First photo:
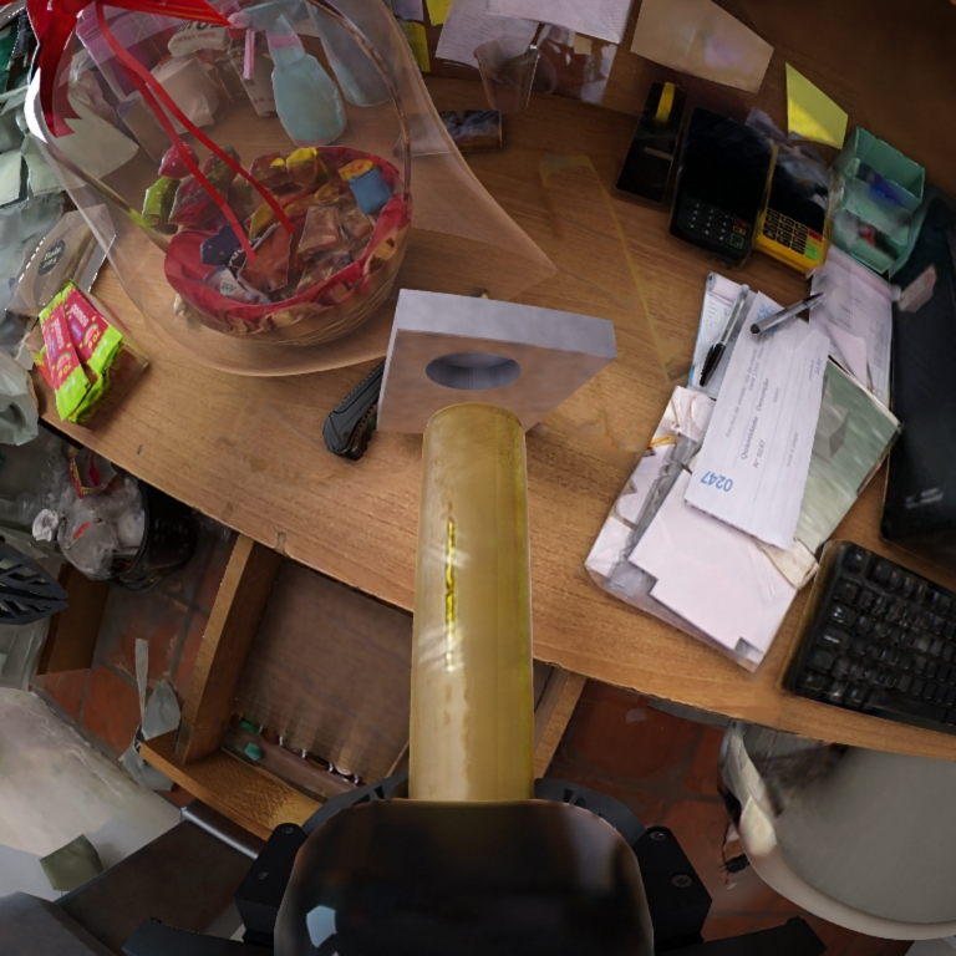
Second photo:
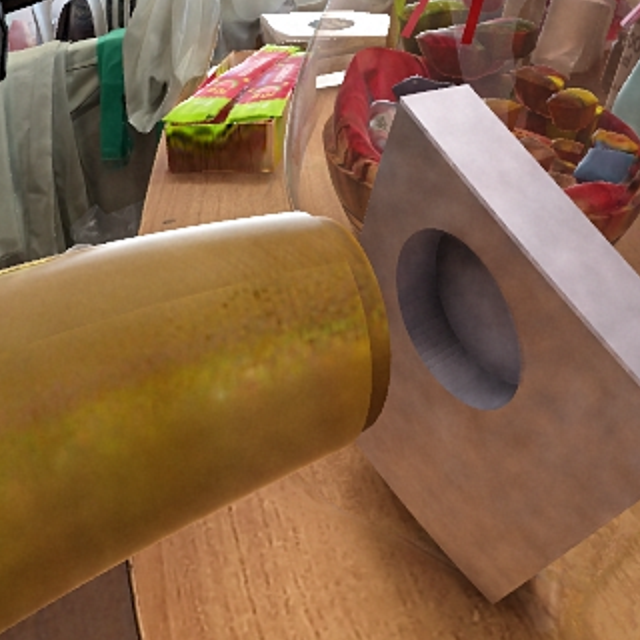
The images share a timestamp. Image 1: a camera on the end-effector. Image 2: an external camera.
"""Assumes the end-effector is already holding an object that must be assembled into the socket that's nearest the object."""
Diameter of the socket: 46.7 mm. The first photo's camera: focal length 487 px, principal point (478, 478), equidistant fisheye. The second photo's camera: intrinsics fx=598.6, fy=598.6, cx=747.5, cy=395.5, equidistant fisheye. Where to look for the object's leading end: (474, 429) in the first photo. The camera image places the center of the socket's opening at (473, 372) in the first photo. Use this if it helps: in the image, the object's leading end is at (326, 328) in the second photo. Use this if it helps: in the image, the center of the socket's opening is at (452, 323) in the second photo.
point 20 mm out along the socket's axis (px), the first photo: (473, 410)
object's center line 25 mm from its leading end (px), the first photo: (473, 481)
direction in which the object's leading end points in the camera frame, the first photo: [0.01, -0.90, 0.44]
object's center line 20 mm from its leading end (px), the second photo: (233, 355)
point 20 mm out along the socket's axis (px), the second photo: (386, 361)
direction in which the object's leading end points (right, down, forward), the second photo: [0.32, -0.29, 0.90]
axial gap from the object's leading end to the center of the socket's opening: 35 mm
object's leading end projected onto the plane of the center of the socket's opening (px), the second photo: (463, 260)
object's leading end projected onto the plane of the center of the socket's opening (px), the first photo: (474, 355)

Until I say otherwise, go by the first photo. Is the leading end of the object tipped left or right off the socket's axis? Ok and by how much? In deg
0.5° right

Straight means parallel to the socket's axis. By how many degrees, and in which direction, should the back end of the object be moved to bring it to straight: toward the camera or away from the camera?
14.8°, away from the camera

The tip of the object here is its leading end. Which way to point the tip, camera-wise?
Toward the camera.

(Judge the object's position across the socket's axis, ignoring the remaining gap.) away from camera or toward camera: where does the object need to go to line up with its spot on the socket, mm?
away from camera, 19 mm

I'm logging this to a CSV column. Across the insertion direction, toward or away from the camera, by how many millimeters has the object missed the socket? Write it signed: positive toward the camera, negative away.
19
